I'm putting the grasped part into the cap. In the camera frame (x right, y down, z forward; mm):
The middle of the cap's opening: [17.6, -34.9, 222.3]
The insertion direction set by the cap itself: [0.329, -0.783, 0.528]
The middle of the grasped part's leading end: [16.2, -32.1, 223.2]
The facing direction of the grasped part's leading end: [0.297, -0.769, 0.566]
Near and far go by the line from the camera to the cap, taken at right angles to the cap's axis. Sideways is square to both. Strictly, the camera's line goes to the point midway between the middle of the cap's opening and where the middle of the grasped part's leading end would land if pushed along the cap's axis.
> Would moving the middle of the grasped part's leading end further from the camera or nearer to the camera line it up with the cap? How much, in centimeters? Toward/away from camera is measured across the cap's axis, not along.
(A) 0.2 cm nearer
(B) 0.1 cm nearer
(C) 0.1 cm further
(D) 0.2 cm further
A

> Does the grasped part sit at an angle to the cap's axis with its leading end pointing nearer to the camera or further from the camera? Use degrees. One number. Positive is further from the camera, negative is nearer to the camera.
+3

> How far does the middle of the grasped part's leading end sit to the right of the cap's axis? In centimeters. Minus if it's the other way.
0.0

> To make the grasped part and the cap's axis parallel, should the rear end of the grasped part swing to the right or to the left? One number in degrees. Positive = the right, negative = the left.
-1
